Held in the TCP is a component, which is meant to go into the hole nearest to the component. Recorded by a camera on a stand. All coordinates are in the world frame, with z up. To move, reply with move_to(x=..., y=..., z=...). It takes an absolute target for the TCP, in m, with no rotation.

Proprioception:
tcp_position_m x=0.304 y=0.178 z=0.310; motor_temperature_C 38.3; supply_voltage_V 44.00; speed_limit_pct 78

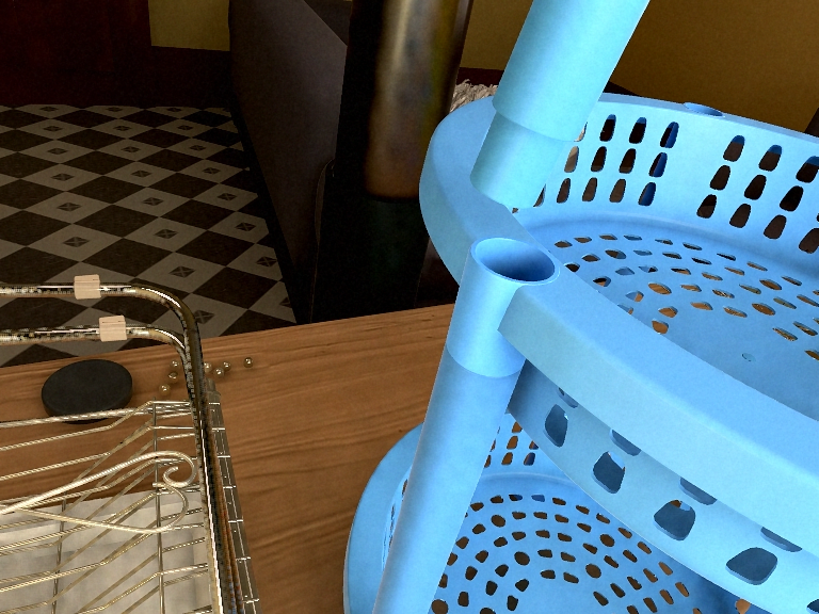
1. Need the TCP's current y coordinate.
0.178

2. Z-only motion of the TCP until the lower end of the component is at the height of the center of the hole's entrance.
move_to(x=0.304, y=0.178, z=0.297)

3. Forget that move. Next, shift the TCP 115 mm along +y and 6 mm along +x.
move_to(x=0.310, y=0.293, z=0.310)
